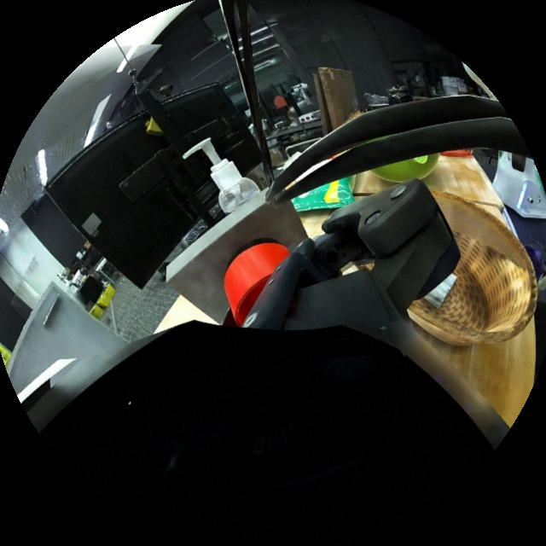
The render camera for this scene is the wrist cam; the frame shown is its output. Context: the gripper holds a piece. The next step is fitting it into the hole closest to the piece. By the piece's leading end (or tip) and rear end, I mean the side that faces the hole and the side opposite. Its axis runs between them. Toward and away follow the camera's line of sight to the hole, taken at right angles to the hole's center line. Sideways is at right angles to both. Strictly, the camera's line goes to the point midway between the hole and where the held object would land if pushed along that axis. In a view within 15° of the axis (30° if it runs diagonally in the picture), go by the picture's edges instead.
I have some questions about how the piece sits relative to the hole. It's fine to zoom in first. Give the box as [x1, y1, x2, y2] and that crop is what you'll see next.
[190, 190, 330, 330]
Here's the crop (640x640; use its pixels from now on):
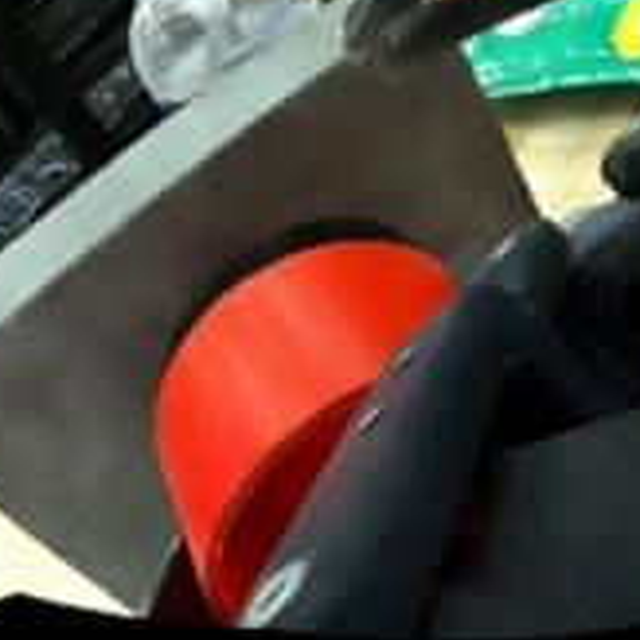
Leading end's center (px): (323, 390)
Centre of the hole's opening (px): (318, 369)
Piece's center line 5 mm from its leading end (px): (334, 408)
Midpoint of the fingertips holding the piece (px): (361, 438)
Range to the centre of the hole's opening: 17.2 cm
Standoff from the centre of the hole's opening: 17.2 mm
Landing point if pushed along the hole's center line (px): (288, 343)
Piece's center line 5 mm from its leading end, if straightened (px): (335, 405)

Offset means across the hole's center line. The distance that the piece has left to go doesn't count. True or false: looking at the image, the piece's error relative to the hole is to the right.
False

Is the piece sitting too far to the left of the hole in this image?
Yes

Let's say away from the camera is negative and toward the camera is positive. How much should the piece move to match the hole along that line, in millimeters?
-9.3 mm

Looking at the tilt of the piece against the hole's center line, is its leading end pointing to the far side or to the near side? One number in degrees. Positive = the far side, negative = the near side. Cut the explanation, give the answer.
-6

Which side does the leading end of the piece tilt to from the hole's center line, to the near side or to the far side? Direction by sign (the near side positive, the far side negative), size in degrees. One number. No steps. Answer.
+6

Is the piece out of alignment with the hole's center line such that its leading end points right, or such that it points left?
Right

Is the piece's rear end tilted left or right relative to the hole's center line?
Left
